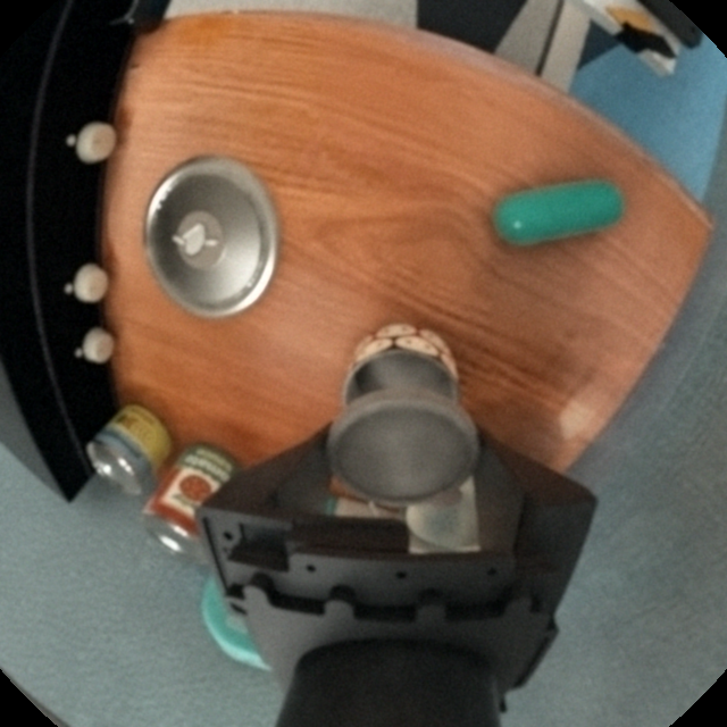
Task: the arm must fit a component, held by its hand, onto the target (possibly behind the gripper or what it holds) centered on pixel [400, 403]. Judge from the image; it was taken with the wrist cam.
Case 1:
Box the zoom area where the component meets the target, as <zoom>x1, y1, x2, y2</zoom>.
<zoom>300, 330, 520, 550</zoom>
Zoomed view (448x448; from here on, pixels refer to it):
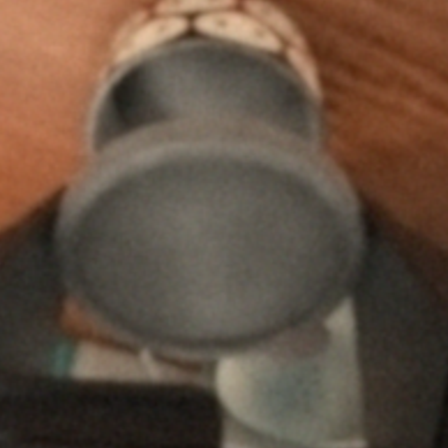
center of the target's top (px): (205, 148)
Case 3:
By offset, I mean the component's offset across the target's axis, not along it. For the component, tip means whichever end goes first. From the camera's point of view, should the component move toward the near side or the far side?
Toward the near side.
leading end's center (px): (209, 240)
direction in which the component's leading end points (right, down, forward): [0.09, -0.49, 0.87]
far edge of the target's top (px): (199, 237)
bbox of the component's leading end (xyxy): [59, 114, 359, 332]
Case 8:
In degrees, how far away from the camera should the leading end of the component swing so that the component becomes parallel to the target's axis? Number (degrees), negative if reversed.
0
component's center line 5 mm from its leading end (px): (209, 256)
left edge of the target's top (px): (84, 140)
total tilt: 3°
